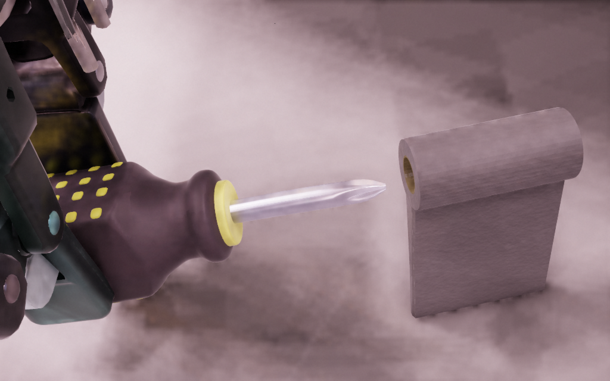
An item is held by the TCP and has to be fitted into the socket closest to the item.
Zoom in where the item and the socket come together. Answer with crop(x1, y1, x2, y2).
crop(300, 100, 470, 270)
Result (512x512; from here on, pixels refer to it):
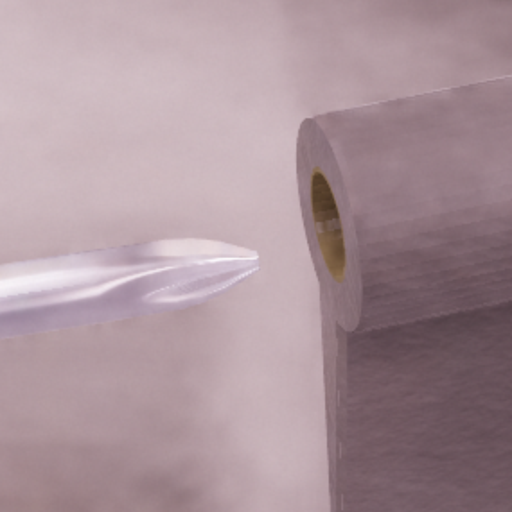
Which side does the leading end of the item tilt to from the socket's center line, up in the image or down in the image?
down
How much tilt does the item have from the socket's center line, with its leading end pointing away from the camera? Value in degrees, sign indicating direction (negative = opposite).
-12.8
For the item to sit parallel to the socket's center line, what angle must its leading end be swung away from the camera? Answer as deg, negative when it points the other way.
12.8
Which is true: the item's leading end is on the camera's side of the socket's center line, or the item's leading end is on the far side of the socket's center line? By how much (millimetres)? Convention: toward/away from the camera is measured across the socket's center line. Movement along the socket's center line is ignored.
0.5 mm to the far side
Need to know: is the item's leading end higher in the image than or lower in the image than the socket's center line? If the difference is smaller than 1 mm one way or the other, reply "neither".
lower
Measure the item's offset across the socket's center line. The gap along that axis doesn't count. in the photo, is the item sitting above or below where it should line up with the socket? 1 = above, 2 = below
2
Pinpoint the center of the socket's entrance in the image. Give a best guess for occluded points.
x=327, y=225
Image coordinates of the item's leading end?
x=258, y=260
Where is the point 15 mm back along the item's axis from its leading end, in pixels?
x=77, y=290
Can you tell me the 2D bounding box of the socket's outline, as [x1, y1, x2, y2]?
[311, 171, 344, 278]
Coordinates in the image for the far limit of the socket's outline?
x=315, y=227
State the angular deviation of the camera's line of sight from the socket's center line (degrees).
77.0
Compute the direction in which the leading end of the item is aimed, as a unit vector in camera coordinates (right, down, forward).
[0.97, -0.16, -0.15]
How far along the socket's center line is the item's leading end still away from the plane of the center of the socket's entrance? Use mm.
6.1 mm
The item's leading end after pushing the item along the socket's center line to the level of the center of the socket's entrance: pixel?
x=330, y=245
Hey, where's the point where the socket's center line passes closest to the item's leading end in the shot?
x=255, y=239
